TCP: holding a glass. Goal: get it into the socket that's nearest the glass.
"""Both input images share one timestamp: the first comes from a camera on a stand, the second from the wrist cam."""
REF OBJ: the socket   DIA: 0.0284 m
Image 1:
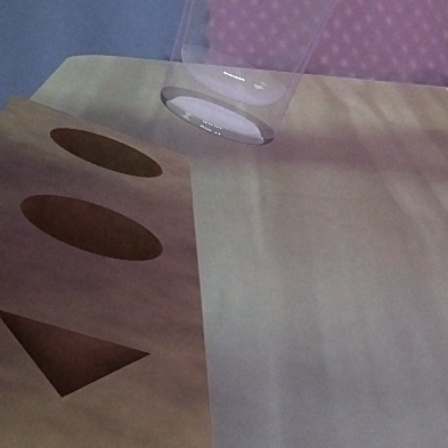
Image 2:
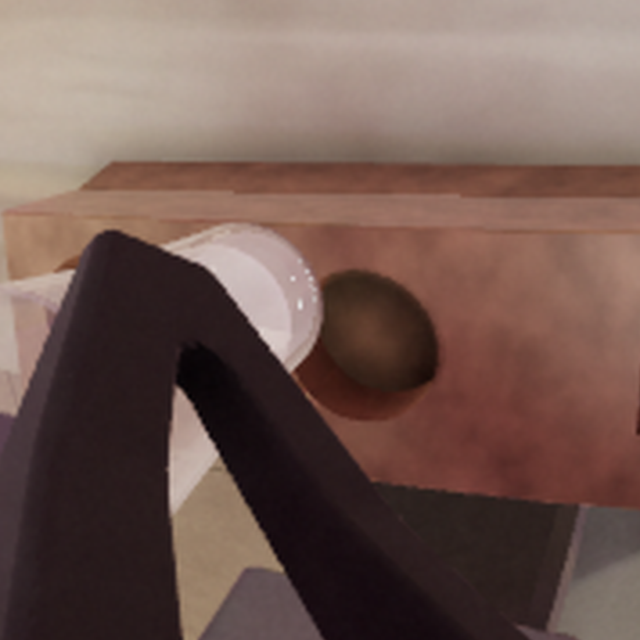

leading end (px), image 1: [215, 122]
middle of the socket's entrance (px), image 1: [93, 226]
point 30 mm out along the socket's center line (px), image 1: [140, 83]
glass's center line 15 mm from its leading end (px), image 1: [241, 50]
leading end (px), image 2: [251, 298]
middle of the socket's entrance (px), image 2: [360, 347]
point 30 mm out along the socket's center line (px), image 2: [291, 413]
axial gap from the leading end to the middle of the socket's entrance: 26.7 mm
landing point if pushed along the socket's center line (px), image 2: [318, 256]
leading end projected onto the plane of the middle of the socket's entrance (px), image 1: [172, 240]

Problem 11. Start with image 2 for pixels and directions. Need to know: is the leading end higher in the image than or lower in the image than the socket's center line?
higher

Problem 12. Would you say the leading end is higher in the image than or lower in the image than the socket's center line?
higher

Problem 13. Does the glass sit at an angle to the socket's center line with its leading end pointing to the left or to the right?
left
